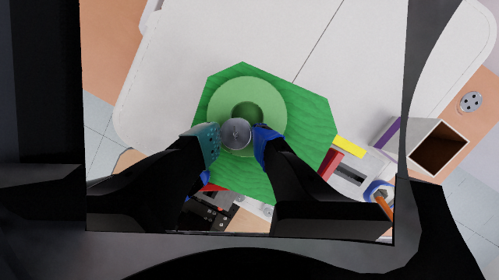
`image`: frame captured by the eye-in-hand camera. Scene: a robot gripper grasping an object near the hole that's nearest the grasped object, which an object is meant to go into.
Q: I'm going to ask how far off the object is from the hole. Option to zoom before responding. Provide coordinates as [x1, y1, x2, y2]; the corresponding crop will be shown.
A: [180, 70, 280, 170]
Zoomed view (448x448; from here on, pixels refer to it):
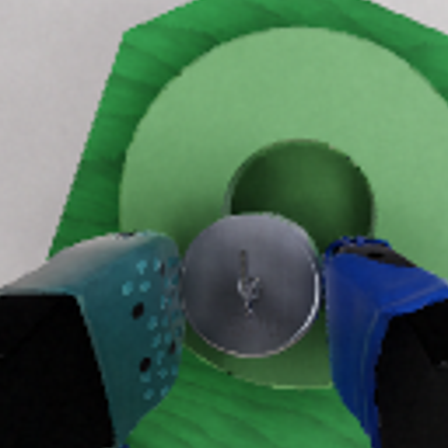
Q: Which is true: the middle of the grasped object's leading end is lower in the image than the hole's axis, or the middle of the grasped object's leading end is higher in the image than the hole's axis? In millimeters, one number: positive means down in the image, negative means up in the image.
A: 11.0
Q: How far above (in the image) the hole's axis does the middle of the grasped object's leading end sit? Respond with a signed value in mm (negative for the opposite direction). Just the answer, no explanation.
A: -11.0
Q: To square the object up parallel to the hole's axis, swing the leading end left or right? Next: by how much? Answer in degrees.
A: 1° left
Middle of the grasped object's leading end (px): (258, 277)
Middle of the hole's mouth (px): (299, 217)
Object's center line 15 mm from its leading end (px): (249, 288)
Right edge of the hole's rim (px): (376, 217)
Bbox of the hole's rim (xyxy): [221, 138, 376, 293]
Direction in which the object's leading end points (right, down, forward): [0.03, -0.17, 0.98]
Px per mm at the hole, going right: 5.3
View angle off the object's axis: 9°
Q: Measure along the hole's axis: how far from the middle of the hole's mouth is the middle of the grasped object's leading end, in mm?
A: Can't tell exactly when looking along the axis: roughly 0 to 12 mm. A look from the side would help.
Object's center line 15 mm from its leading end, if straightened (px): (250, 290)
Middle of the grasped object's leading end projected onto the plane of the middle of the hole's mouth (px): (259, 275)
